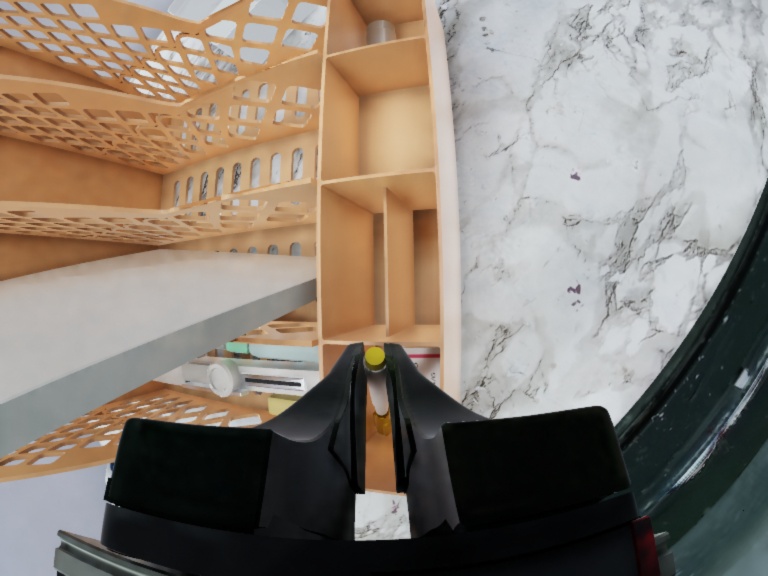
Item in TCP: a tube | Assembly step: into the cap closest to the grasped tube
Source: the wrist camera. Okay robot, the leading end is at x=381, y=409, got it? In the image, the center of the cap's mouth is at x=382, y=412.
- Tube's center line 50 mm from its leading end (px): x=379, y=389
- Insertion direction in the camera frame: [0.03, 0.70, 0.71]
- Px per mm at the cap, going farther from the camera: 1.4
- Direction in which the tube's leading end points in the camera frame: [0.02, 0.51, 0.86]
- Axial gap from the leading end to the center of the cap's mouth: 10.3 mm
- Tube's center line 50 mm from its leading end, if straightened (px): x=378, y=367
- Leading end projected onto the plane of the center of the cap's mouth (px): x=382, y=416
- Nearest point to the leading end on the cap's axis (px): x=381, y=405
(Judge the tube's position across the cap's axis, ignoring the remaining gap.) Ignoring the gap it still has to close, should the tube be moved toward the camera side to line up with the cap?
No
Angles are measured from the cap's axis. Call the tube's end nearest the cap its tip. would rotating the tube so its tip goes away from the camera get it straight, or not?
no
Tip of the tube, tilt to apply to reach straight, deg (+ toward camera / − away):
14°
